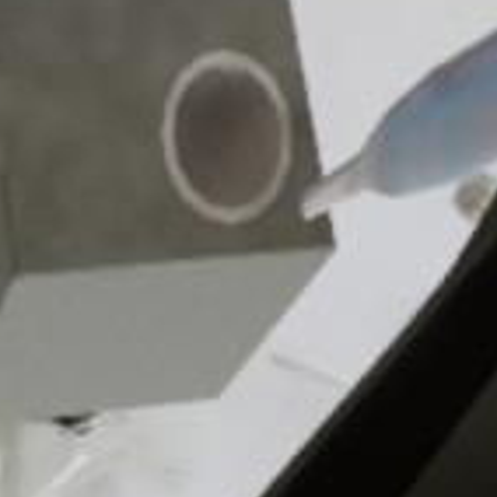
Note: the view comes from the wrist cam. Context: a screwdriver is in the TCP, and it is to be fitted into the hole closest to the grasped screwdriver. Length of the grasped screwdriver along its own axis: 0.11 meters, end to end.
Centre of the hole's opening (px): [227, 135]
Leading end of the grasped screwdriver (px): [306, 204]
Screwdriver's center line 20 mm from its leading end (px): [389, 159]
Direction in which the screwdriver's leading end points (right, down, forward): [-0.43, 0.26, 0.86]
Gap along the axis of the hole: 11.5 mm
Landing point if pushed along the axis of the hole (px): [276, 246]

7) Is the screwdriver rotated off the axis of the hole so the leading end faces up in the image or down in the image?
Up

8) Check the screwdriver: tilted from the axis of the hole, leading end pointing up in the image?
Yes

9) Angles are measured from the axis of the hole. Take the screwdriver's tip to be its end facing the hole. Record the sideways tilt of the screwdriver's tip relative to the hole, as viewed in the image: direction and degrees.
Left, 6.8°

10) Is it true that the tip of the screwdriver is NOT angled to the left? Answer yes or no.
no

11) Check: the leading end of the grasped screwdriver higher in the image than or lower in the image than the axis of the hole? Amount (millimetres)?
11.0 mm lower

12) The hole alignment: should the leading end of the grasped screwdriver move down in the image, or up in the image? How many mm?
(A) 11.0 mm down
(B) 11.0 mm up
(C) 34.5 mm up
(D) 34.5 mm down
B

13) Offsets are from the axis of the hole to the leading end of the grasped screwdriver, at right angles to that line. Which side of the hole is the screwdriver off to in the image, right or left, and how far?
Right, 5.4 mm

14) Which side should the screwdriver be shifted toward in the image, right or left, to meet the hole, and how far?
Left, 5.4 mm
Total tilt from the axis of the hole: 10.6°
